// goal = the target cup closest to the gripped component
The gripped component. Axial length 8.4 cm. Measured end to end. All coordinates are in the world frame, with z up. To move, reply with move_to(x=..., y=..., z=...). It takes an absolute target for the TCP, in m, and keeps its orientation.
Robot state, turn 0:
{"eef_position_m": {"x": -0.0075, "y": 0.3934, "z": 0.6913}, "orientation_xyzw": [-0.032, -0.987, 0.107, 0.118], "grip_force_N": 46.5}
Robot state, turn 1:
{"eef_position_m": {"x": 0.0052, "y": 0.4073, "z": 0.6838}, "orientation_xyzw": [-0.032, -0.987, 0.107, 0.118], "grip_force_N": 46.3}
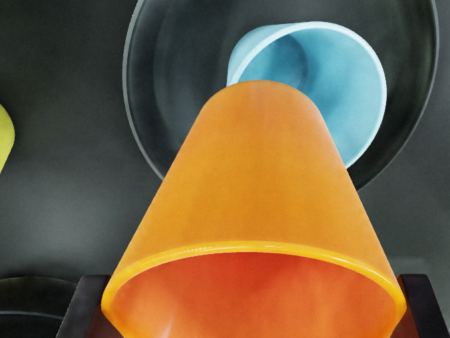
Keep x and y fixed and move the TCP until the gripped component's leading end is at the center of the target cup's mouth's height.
move_to(x=0.0052, y=0.4073, z=0.6720)
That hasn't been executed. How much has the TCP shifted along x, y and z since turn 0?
{"x": 0.0127, "y": 0.0139, "z": -0.0075}
